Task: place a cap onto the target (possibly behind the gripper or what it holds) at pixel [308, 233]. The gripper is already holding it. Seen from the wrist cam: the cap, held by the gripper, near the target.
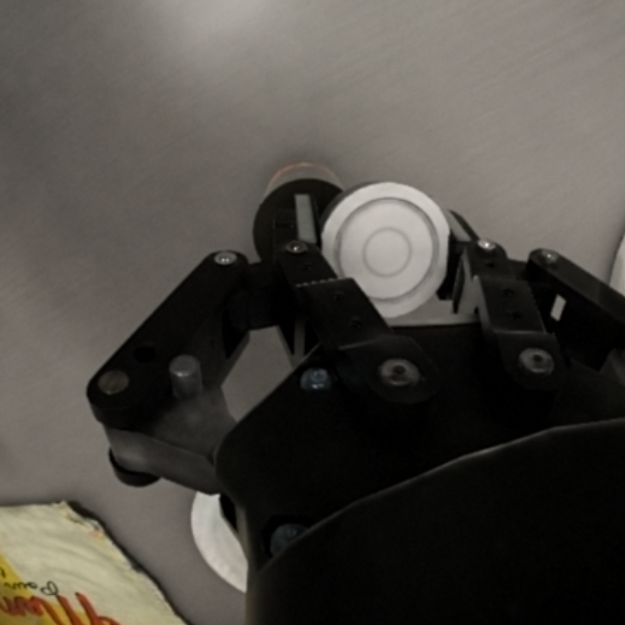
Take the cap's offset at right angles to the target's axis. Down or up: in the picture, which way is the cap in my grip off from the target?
up

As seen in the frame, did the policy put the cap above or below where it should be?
Above

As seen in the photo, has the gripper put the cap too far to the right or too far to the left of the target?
It has put it too far to the right.

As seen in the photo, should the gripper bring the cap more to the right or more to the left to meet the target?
It should bring it more to the left.

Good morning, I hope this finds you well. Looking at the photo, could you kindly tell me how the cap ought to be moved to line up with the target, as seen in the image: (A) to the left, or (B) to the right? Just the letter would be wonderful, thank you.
A

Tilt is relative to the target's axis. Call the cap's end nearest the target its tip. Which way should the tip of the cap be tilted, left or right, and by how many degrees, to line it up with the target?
Right, 4 degrees

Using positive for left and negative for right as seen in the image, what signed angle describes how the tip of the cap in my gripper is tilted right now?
4°

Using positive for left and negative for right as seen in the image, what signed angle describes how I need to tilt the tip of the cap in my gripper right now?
-4°

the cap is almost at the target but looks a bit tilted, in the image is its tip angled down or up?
its tip is angled down.

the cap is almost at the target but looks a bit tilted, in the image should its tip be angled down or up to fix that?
its tip should be angled up.
